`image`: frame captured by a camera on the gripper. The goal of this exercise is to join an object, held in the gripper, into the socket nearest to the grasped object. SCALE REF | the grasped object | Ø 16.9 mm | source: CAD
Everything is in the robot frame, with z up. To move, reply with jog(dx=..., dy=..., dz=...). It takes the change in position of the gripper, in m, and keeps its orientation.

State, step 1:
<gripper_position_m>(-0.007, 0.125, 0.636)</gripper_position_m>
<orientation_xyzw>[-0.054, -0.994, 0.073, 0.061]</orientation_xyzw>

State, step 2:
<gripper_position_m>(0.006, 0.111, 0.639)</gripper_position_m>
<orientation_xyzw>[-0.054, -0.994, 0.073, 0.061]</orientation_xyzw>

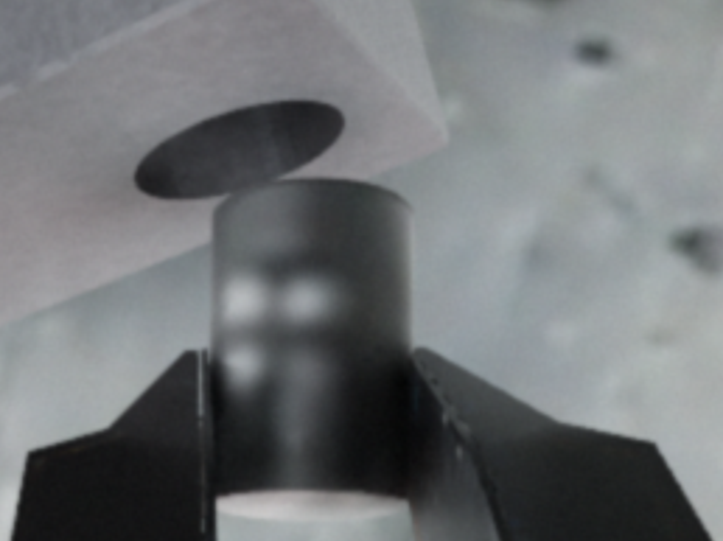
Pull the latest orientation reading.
[-0.054, -0.994, 0.073, 0.061]
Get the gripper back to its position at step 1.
jog(dx=-0.013, dy=0.014, dz=-0.003)
